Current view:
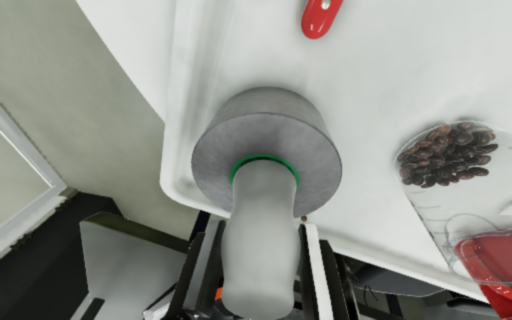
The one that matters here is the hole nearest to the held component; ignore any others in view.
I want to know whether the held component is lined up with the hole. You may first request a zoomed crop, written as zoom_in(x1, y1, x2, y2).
zoom_in(110, 40, 390, 320)
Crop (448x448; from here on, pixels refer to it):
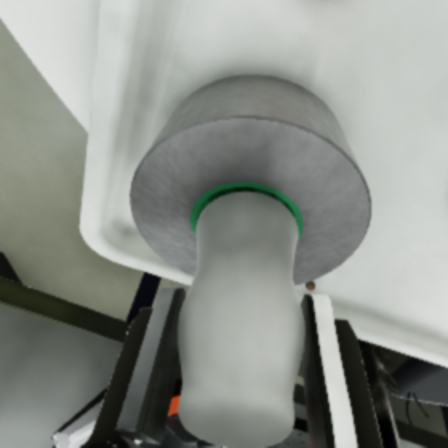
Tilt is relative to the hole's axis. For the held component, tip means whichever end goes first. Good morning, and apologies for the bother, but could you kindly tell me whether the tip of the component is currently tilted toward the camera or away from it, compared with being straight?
Away
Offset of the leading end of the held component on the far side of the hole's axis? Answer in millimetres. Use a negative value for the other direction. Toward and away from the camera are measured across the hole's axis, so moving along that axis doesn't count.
0.4
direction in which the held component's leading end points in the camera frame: [0.08, -0.53, 0.85]
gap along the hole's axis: 3.9 mm
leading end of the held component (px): (246, 233)
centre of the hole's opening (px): (245, 226)
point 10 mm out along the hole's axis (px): (244, 243)
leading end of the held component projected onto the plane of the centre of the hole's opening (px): (247, 227)
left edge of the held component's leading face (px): (196, 229)
